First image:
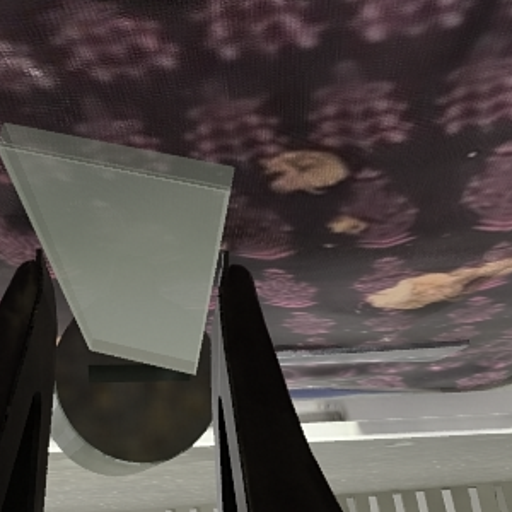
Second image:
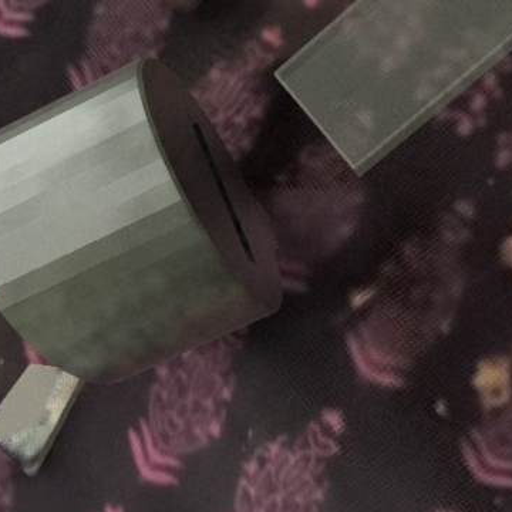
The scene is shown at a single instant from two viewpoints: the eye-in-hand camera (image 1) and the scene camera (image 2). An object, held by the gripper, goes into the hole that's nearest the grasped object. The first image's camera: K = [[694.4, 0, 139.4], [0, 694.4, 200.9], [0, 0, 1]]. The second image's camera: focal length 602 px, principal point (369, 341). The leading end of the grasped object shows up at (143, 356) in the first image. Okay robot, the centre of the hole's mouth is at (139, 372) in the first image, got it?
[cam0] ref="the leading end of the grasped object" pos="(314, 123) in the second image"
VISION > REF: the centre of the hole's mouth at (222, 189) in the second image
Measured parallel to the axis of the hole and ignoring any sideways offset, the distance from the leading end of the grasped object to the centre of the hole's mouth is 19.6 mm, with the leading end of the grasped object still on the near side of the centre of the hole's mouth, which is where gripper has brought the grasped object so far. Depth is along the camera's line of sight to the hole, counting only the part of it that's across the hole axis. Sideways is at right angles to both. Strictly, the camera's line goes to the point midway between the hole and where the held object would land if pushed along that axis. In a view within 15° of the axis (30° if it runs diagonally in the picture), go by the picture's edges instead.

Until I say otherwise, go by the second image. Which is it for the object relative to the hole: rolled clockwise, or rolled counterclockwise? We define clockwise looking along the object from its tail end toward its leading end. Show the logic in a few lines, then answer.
Across its leading end, its midline runs from (277, 78) to (356, 173)
Matched to the hole, that would run from (268, 66) to (361, 182)
So it's rolled about 17° clockwise
Answer: Clockwise
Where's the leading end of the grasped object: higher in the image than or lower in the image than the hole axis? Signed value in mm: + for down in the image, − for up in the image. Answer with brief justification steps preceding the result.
Leading end at (314, 123), hole at (222, 189)
Gap along the axis ≈ 19.6 mm
Pushed straight in, it lands at (214, 171)
Its miss has a component of 19.7 px up in the image
Scale that way ≈ 5.98 px/mm
Offset = 19.7 / 5.98 = 3.3 mm
Answer: -3.3
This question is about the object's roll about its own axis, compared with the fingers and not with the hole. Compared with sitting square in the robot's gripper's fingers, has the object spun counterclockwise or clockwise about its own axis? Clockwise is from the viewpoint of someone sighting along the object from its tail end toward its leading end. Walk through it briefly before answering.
Across its leading end, its midline runs from (277, 78) to (356, 173)
Square in the fingers, that would run from (270, 68) to (360, 180)
So it's rolled about 13° clockwise
Answer: Clockwise
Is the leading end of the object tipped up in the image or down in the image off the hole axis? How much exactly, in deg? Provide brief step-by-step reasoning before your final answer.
Leading end at (314, 123)
30 mm back along its center line: (451, 6)
If it were straight, that would be at (475, 46)
The difference has a component of 47.3 px up in the image
At about 6.43 px/mm, that's 47.3 / 6.43 = 7.4 mm
Its tail end leans asin(7.4 / 30) = 14° that way, so its leading end points down in the image
Answer: Down, 14°
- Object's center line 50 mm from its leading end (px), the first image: (134, 297)
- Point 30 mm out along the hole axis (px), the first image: (167, 344)
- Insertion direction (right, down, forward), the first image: [-0.22, 0.44, 0.87]
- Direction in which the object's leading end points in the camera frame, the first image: [0.04, 0.42, 0.91]
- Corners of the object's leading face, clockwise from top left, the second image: (273, 72), (353, 168), (359, 177), (280, 83)
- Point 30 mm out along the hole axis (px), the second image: (377, 116)
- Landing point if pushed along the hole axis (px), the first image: (127, 373)
